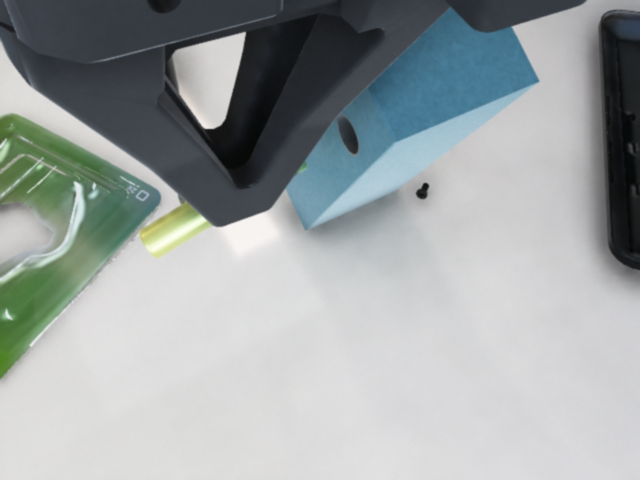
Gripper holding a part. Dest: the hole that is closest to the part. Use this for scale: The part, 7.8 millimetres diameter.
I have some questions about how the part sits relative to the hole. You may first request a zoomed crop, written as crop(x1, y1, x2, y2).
crop(250, 70, 360, 180)
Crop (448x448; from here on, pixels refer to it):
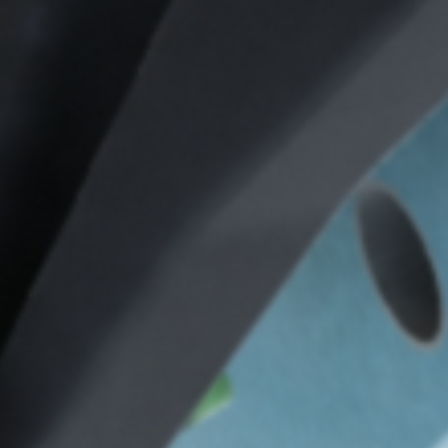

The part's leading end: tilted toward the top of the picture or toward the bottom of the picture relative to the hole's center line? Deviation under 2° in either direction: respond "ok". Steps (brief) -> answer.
Leading end at x=214, y=330
10 mm back along its center line: x=62, y=422
If it were straight, that would be at x=54, y=396
The difference has a component of 28.1 px toward the bottom of the picture
At about 18.11 px/mm, that's 28.1 / 18.11 = 1.6 mm
Its back end leans asin(1.6 / 10) = 9° that way, so its leading end points toward the top of the picture
Answer: Up

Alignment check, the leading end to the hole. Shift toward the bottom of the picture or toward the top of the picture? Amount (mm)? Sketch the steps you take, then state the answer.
Leading end at x=214, y=330, hole at x=399, y=265
Gap along the axis ≈ 11.8 mm
Pushed straight in, it lands at x=396, y=256
Its miss has a component of 10.2 px toward the top of the picture
Scale that way ≈ 17.58 px/mm
Offset = 10.2 / 17.58 = 0.6 mm
Answer: 0.6 mm down

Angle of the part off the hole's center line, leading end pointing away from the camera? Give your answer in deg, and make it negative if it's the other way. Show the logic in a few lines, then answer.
If it were straight, the part would be seen about 73° from end-on
It's seen about 87° from end-on
Its back end leans 87 - 73 = 14° further from the camera, so its leading end points nearer to the camera
Answer: -14

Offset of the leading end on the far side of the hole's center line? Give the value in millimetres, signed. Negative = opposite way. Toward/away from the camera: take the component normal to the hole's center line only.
-0.1
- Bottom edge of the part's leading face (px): x=250, y=390
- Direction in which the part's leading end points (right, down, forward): [0.85, -0.52, 0.01]
